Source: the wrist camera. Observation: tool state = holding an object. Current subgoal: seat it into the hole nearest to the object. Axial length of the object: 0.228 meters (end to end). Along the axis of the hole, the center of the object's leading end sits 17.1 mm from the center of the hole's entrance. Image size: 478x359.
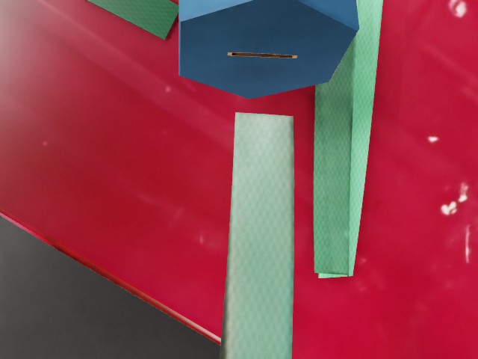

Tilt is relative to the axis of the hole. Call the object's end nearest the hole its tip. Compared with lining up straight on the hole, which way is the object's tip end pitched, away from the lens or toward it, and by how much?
Away from the lens, 6°

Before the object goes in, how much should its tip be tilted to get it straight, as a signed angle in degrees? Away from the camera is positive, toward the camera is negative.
-6°

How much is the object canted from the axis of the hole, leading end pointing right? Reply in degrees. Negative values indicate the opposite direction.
+5

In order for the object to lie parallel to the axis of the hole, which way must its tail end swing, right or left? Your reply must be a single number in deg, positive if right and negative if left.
+5

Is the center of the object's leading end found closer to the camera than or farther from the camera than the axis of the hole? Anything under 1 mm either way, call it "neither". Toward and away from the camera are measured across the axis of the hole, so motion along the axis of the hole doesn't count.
farther

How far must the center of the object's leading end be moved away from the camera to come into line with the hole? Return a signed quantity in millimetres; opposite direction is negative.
-2
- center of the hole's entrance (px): x=262, y=55
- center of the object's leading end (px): x=264, y=113
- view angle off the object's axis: 58°
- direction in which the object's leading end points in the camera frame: [0.08, -0.91, 0.41]
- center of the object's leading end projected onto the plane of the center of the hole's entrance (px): x=262, y=58
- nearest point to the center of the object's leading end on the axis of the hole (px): x=264, y=110
